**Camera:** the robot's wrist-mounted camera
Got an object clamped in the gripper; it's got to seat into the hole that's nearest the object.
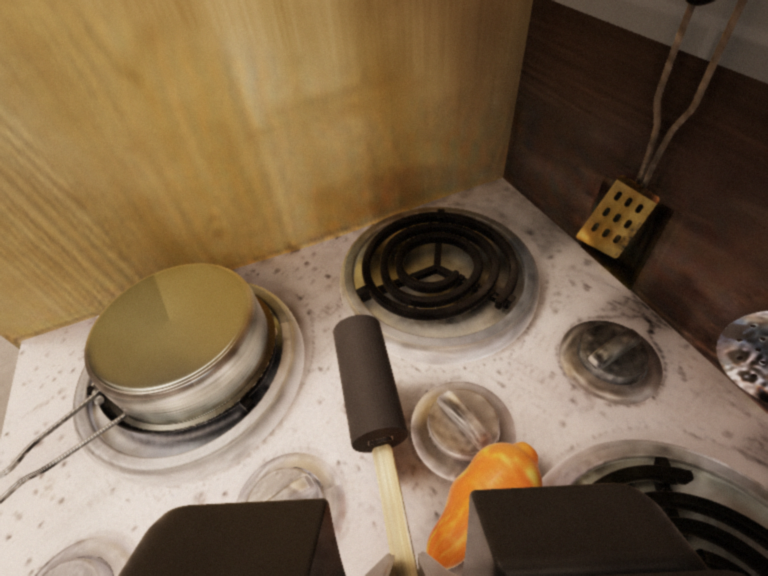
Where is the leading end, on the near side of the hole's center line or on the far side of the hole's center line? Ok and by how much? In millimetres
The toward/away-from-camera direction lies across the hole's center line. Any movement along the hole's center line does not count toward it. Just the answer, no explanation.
far side, 5.0 mm

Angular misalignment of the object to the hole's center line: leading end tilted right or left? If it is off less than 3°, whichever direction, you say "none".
none

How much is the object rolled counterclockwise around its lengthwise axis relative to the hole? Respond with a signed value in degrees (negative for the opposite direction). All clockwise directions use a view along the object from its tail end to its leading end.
8

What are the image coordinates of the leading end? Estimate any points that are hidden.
(381, 447)

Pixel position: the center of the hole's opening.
(380, 440)

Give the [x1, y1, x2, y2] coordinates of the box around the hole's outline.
[368, 435, 392, 445]

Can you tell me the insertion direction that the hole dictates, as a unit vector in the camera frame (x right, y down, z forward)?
[-0.21, -0.73, 0.65]

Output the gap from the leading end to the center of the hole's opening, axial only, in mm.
0.7 mm

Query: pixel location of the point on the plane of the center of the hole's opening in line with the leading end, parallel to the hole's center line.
(381, 445)

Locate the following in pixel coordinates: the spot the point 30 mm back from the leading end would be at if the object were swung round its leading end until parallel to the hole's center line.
(399, 529)
